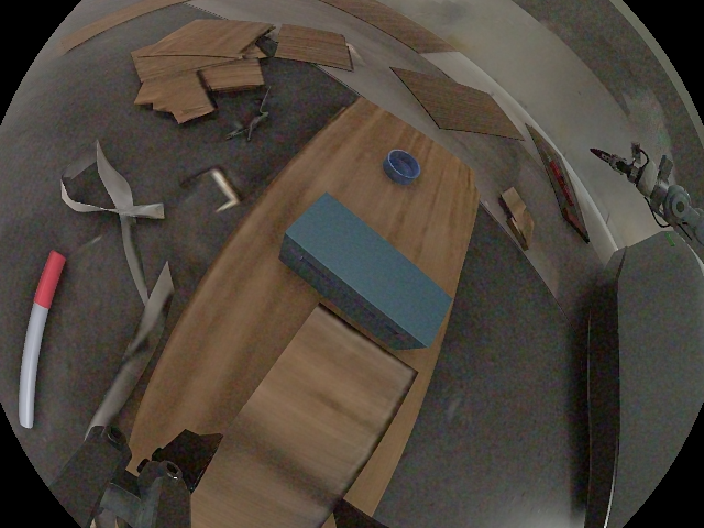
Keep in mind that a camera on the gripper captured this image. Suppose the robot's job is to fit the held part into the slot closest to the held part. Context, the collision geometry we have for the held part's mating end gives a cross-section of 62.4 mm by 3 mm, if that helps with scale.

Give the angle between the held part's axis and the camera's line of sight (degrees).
73

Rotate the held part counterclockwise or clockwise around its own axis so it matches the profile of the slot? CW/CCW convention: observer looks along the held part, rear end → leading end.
clockwise

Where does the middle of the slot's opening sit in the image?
(350, 298)

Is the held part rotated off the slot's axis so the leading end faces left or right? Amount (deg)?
1 degree left

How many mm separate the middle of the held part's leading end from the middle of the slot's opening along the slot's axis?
12.7 mm

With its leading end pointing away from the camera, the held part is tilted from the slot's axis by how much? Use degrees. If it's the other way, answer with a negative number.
1

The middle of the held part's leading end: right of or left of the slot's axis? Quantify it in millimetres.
20.0 mm right

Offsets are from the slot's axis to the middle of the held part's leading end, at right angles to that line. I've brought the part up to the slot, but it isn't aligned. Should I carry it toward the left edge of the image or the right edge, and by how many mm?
The left edge, 20.0 mm

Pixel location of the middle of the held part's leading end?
(370, 340)

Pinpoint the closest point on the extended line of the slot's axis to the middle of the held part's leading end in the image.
(336, 317)

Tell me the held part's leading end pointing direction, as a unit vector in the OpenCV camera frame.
[0.52, -0.71, 0.48]

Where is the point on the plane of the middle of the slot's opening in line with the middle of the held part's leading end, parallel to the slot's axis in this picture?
(383, 319)
